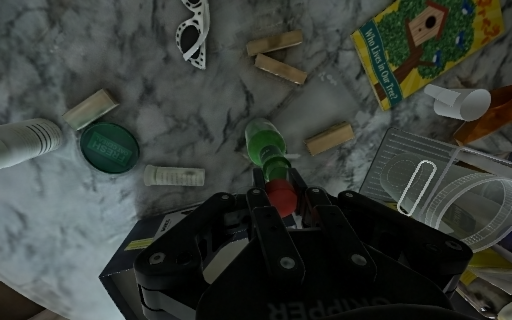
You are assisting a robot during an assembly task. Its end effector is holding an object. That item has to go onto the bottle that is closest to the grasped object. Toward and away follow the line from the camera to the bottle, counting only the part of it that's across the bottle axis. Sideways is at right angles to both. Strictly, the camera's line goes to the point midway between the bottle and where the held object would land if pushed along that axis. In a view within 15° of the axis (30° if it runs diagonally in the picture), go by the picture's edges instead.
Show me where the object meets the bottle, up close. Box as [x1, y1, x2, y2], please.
[220, 140, 320, 240]
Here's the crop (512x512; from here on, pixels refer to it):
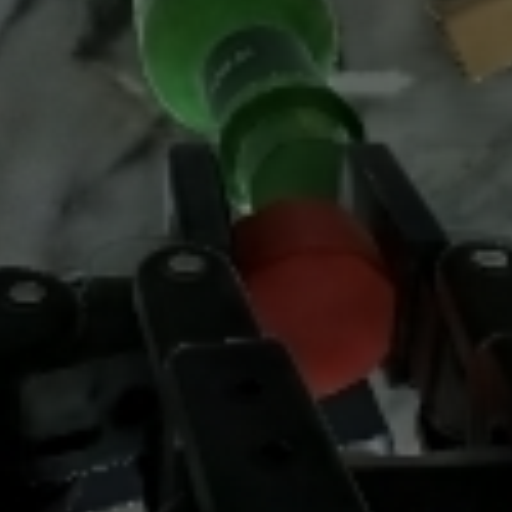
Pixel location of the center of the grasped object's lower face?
(293, 269)
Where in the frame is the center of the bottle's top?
(308, 193)
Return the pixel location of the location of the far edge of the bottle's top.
(327, 243)
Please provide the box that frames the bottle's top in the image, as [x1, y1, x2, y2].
[249, 138, 367, 246]
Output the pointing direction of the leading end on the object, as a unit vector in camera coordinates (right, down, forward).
[-0.09, -0.36, 0.93]
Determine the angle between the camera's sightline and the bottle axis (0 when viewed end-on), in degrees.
28 deg
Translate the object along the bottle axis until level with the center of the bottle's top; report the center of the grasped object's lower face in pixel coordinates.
(264, 184)
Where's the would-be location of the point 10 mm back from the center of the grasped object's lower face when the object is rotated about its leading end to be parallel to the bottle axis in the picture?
(307, 307)
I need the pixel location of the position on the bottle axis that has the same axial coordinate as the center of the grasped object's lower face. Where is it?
(345, 279)
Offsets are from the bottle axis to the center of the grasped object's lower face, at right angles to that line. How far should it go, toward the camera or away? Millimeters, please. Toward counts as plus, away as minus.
-4.6 mm
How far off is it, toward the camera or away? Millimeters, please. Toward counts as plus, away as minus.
+4.6 mm
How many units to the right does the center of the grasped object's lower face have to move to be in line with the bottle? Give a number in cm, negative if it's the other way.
+0.64
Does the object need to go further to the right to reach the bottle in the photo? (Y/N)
Y
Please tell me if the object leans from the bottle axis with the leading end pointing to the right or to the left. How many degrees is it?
0 deg
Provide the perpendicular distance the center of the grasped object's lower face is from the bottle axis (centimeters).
0.79 cm
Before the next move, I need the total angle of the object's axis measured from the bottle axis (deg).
1 deg
